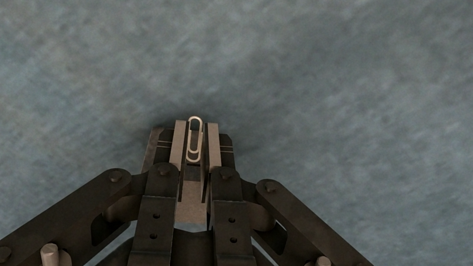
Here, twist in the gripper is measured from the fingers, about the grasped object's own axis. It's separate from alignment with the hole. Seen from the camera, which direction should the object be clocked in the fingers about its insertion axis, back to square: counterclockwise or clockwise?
counterclockwise
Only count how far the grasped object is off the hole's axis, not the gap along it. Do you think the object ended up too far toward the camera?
Yes
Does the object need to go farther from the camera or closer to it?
Farther from the camera, by 4.4 mm.
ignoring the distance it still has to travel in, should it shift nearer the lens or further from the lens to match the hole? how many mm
further from the lens, 4.4 mm
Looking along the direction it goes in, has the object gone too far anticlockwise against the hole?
No
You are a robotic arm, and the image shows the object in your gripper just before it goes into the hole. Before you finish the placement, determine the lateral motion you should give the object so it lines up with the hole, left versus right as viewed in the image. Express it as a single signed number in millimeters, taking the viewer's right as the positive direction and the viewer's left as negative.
+1.7 mm
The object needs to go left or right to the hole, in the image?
Right
